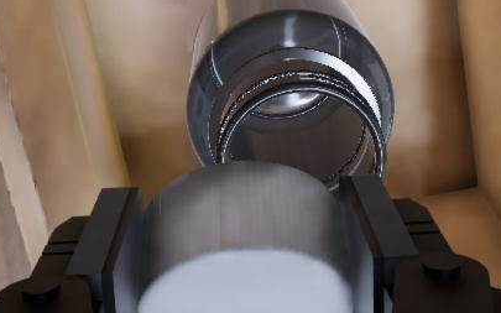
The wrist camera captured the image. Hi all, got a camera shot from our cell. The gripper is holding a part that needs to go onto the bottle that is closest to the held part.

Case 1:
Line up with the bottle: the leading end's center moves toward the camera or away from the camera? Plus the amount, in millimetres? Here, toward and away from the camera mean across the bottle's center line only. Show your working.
Leading end at x=243, y=228, bottle at x=302, y=164
Gap along the axis ≈ 8.8 mm
Pushed straight on, it lands at x=242, y=207
Its miss has a component of 34.2 px away from the camera
Scale that way ≈ 4.81 px/mm
Offset = 34.2 / 4.81 = 7.1 mm
Answer: Toward, 7.1 mm
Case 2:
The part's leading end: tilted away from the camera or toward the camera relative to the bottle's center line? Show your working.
If it were straight, the part would be seen about 27° from end-on
It's seen about 52° from end-on
Its tail end leans 52 - 27 = 25° away from the camera, so its leading end points toward the camera
Answer: Toward
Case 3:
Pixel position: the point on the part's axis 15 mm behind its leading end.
x=246, y=299
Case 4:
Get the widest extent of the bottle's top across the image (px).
172 px
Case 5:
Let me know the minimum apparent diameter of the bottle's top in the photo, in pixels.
158 px
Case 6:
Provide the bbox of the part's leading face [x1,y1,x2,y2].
[141, 159, 342, 287]
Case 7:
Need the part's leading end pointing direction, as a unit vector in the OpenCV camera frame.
[-0.07, -0.66, 0.75]
